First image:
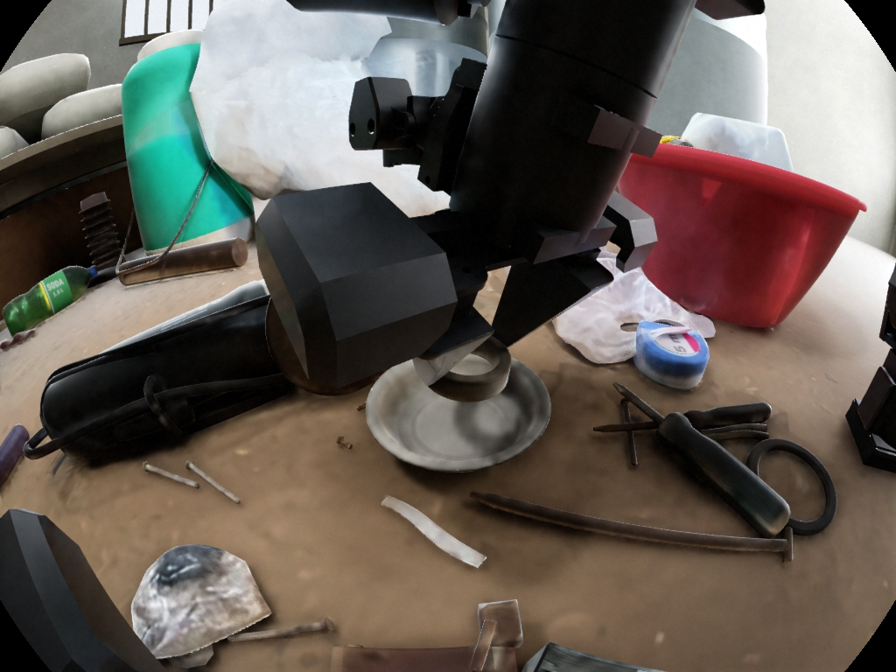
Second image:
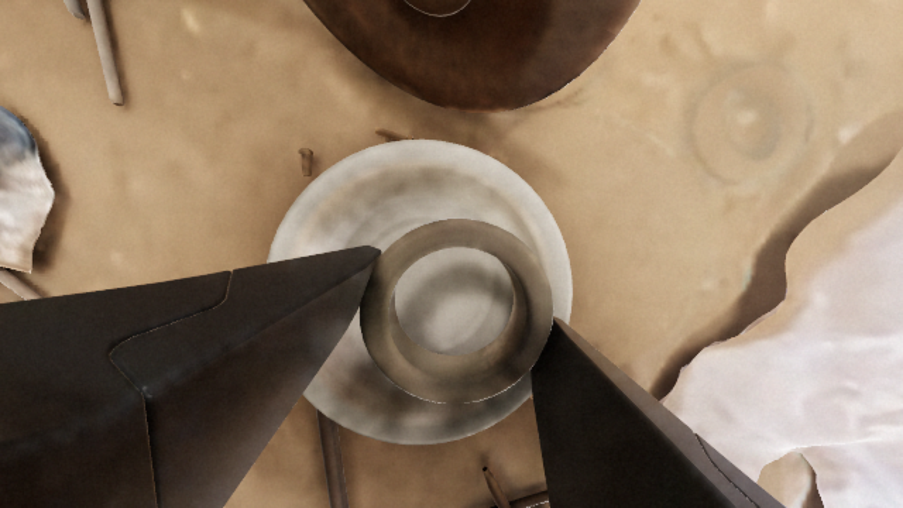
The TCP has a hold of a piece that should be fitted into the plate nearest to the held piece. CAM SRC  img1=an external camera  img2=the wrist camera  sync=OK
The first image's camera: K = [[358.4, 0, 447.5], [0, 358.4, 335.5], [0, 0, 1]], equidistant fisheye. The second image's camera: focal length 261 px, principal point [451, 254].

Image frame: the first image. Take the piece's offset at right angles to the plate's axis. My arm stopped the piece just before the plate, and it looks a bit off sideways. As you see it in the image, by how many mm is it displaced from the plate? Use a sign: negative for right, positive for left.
-4.3 mm
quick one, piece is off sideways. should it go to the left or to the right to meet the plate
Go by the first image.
to the left
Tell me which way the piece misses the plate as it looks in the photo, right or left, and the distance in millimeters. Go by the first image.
Right, 4.3 millimeters
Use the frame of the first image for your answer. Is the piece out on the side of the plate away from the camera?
Yes
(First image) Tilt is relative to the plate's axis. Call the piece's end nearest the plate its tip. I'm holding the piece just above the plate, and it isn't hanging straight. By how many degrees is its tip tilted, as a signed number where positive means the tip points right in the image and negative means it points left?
-6.4°
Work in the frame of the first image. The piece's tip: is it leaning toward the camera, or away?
away
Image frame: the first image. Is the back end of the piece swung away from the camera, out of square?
No
